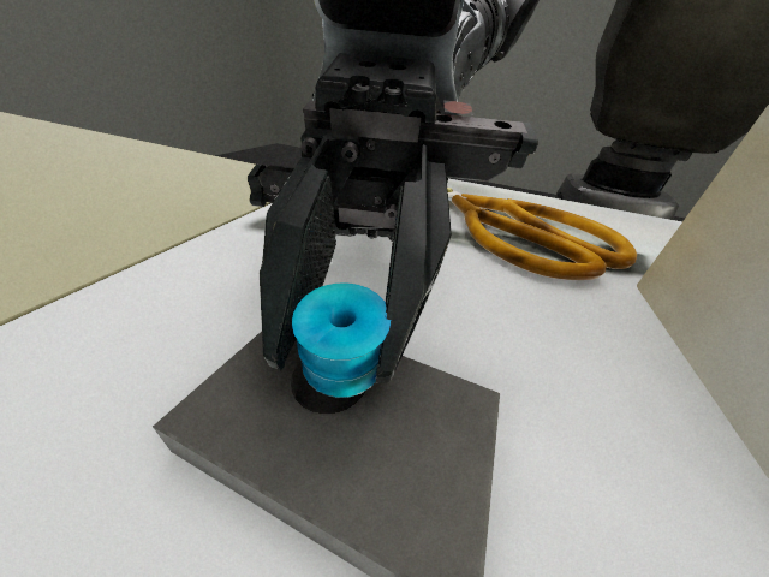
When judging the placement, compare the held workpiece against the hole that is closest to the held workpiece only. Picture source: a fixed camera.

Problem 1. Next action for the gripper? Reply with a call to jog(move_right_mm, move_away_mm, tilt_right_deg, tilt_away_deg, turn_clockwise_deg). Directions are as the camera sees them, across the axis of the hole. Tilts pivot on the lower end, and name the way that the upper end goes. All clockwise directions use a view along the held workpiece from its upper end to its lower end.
jog(-3.5, 2.4, 2, 8, 0)
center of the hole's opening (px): [330, 377]
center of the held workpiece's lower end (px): [343, 357]
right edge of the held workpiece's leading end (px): [384, 355]
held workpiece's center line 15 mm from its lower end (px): [342, 320]
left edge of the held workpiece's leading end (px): [301, 360]
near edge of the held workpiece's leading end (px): [345, 397]
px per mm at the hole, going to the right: 3.7
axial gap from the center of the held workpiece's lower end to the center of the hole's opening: 10.9 mm
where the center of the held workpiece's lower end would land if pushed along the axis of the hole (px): [343, 384]
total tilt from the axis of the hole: 8°
